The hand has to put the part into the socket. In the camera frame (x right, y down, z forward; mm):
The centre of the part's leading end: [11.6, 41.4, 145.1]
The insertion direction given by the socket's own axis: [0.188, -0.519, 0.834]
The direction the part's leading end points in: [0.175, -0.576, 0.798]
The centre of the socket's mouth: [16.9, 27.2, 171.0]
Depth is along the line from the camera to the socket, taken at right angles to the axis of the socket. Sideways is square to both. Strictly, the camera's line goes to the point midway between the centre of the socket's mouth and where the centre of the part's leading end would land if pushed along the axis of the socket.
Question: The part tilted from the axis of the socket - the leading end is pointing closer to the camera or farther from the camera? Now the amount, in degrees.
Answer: 4° closer
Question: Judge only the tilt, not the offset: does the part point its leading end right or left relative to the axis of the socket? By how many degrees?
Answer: 1° left
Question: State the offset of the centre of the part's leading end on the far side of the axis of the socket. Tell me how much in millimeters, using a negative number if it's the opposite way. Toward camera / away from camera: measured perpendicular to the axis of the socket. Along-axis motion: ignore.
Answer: -1.7
